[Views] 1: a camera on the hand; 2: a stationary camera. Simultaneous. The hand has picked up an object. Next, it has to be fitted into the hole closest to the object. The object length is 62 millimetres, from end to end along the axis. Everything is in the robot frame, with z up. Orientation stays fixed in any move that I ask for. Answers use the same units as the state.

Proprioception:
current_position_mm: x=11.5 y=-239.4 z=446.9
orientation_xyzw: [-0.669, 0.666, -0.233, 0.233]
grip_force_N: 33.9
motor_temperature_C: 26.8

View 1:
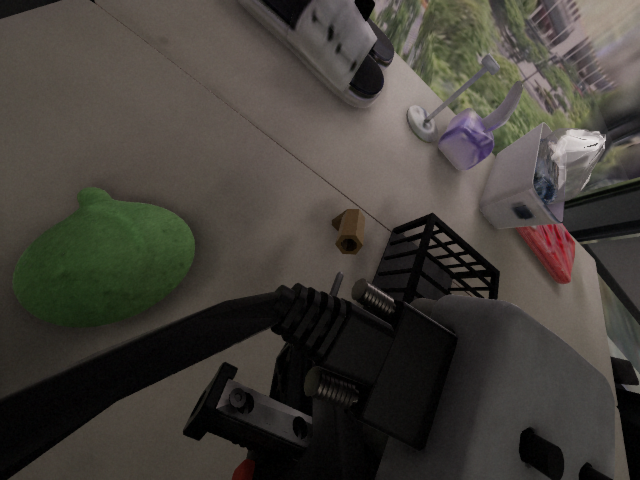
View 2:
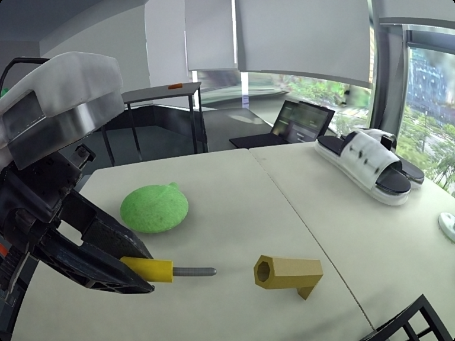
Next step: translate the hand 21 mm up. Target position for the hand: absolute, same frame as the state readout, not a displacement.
x=11.5 y=-239.4 z=467.9
